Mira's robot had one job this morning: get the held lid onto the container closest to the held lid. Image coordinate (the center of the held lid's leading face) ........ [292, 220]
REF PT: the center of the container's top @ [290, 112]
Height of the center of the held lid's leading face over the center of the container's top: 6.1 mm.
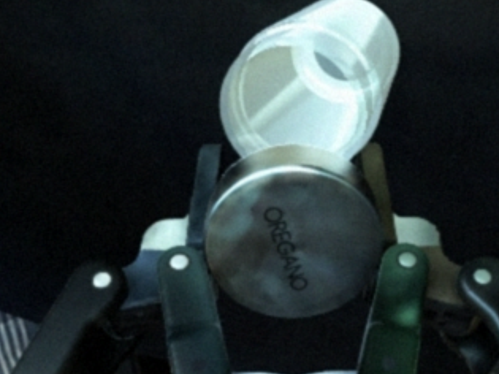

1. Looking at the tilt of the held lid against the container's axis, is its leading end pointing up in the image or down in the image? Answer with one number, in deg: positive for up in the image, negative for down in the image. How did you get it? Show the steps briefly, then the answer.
Leading end at [292, 220]
10 mm back along its center line: [293, 241]
If it were straight, that would be at [282, 239]
The difference has a component of 1.5 px down in the image
At about 3.53 px/mm, that's 1.5 / 3.53 = 0.4 mm
Its back end leans asin(0.4 / 10) = 2° that way, so its leading end points up in the image
Final answer: 2

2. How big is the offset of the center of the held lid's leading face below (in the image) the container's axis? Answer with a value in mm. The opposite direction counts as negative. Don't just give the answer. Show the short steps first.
Leading end at [292, 220], container at [290, 112]
Gap along the axis ≈ 6.1 mm
Pushed straight on, it lands at [297, 210]
Its miss has a component of 97.3 px down in the image
Scale that way ≈ 3.57 px/mm
Offset = 97.3 / 3.57 = 27.3 mm
Final answer: 27.3

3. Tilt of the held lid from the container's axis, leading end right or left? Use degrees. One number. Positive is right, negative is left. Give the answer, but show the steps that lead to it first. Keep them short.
Leading end at [292, 220]
10 mm back along its center line: [293, 241]
If it were straight, that would be at [282, 239]
The difference has a component of 10.7 px right
At about 4.02 px/mm, that's 10.7 / 4.02 = 2.7 mm
Its back end leans asin(2.7 / 10) = 16° that way, so its leading end points left
Final answer: -16
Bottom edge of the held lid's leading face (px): [291, 288]
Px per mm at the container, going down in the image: 3.8
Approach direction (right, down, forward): [0.26, -0.31, 0.91]
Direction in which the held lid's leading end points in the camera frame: [0.00, -0.37, 0.93]
